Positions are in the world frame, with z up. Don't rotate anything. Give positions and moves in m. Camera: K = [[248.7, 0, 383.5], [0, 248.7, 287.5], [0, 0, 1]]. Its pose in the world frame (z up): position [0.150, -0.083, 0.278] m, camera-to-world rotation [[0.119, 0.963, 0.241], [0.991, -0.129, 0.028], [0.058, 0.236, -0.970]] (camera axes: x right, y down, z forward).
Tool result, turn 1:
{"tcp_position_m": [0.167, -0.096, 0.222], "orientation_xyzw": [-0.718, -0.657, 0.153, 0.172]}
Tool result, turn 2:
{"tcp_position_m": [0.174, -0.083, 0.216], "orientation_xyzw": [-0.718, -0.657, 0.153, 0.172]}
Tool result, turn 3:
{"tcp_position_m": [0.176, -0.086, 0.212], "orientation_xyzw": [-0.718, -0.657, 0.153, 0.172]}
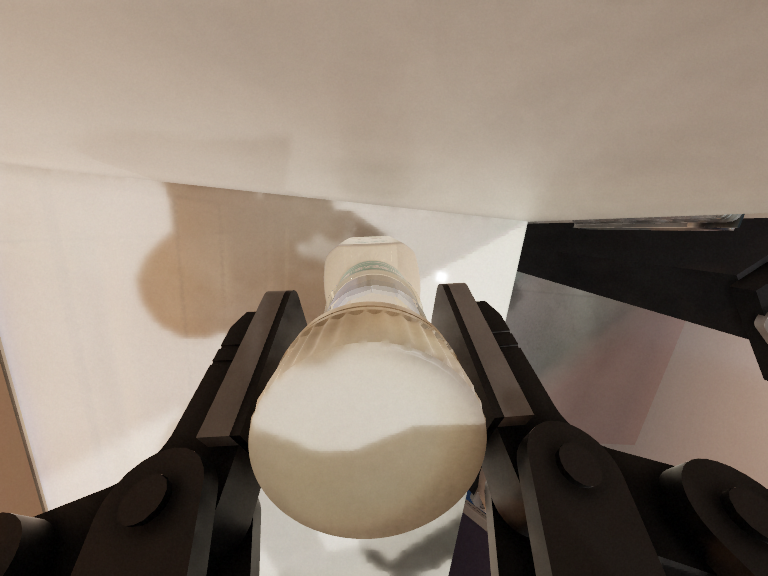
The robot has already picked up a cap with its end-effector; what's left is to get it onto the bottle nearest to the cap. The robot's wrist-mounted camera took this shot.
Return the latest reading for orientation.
[-0.718, -0.657, 0.153, 0.172]
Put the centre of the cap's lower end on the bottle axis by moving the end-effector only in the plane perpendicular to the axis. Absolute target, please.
[0.178, -0.084, 0.212]
